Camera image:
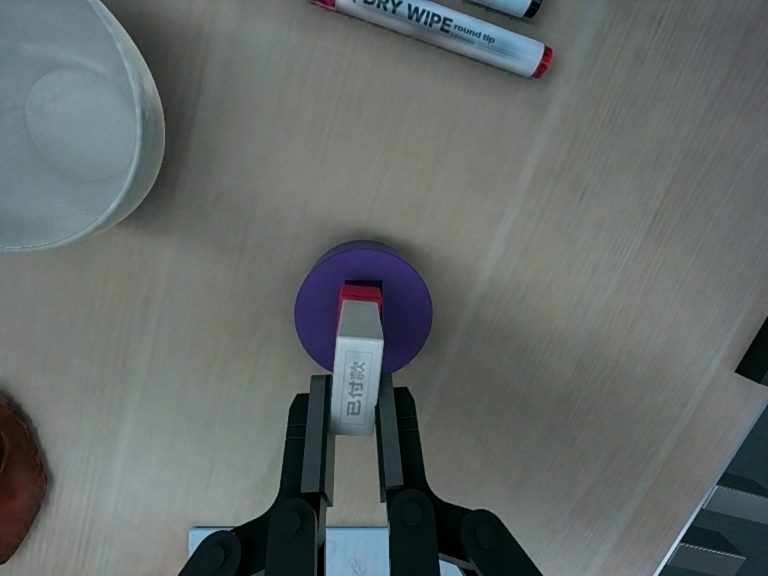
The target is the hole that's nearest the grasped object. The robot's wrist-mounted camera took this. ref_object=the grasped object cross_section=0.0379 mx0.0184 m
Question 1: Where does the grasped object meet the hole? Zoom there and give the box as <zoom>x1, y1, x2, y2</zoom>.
<zoom>250, 220, 480, 450</zoom>
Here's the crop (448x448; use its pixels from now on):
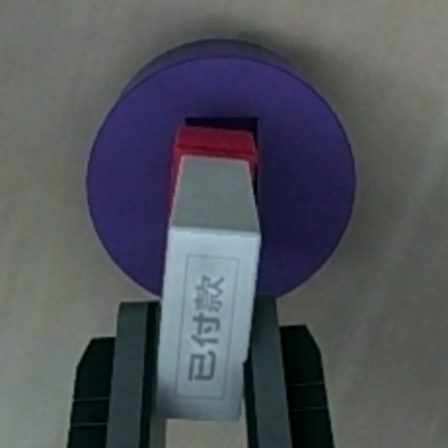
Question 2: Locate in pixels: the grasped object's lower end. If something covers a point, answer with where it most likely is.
(208, 200)
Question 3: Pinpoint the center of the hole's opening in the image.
(223, 189)
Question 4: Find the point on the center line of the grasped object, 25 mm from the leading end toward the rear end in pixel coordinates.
(208, 236)
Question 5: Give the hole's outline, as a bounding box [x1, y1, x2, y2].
[183, 117, 262, 258]
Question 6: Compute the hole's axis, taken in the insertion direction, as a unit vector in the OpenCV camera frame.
[-0.08, -0.25, 0.97]
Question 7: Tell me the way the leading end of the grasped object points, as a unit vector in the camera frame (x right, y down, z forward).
[-0.06, -0.22, 0.97]
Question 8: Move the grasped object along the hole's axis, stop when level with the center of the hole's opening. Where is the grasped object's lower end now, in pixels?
(208, 183)
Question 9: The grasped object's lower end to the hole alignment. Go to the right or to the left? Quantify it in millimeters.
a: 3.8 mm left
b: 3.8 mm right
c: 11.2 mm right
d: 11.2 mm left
b
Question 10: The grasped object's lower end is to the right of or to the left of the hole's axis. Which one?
left
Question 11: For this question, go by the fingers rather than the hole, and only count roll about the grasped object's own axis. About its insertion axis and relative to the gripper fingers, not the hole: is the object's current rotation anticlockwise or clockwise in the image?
clockwise
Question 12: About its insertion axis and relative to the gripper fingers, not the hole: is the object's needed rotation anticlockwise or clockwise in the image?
anticlockwise
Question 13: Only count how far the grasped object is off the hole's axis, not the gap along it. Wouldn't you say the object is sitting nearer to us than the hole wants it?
Yes
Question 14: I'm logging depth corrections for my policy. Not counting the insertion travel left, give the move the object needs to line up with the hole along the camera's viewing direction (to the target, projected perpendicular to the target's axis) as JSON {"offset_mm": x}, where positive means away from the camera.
{"offset_mm": 2.0}
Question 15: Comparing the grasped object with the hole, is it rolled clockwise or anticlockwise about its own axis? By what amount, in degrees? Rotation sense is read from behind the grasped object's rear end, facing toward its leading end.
clockwise, 6 degrees
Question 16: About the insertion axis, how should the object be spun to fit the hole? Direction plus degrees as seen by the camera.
CCW 6°
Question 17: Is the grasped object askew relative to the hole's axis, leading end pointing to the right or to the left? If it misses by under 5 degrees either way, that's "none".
none
